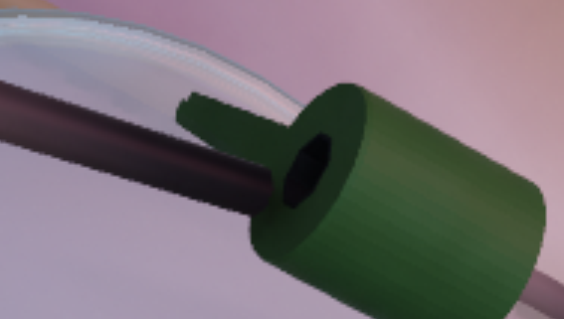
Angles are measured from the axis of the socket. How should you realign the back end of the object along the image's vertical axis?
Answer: Tilt it up

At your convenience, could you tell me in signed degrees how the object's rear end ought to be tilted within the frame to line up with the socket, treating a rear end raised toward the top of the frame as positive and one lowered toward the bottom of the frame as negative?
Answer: +9°

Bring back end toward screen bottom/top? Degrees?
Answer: Toward screen top, 9°

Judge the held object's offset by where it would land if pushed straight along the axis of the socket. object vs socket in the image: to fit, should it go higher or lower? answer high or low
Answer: high

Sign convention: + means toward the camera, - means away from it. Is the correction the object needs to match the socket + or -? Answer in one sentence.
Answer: The correction is +.

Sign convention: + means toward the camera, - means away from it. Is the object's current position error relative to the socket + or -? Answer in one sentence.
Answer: The error is -.

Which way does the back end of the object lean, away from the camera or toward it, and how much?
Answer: Toward the camera, 12 degrees.

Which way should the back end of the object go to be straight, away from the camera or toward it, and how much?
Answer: Away from the camera, 12 degrees.
